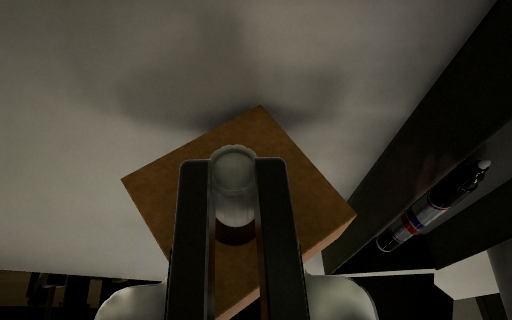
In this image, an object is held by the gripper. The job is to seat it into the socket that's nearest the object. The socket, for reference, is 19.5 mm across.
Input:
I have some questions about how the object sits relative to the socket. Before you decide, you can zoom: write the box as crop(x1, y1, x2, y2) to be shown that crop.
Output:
crop(140, 110, 300, 270)
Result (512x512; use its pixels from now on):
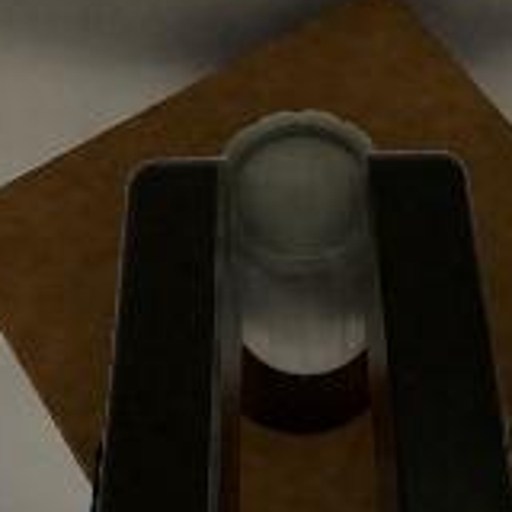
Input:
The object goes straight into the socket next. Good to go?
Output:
No. Swing the object's back end 5.9 degrees away from the camera, pivoting on its leading end. Then guide it straight in.
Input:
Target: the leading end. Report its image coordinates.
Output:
[307, 301]
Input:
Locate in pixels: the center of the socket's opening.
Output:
[302, 340]
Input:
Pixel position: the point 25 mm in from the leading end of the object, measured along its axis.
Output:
[301, 204]
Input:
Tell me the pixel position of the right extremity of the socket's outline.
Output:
[397, 339]
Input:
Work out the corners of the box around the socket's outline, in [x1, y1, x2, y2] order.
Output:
[207, 254, 396, 434]
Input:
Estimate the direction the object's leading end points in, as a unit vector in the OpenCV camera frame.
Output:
[-0.04, 0.40, 0.91]
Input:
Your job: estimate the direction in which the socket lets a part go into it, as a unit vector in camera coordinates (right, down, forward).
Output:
[-0.05, 0.49, 0.87]
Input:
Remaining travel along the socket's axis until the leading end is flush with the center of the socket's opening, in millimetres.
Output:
10.1 mm
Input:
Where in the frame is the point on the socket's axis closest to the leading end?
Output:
[301, 302]
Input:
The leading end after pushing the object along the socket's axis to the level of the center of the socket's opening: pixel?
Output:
[307, 339]
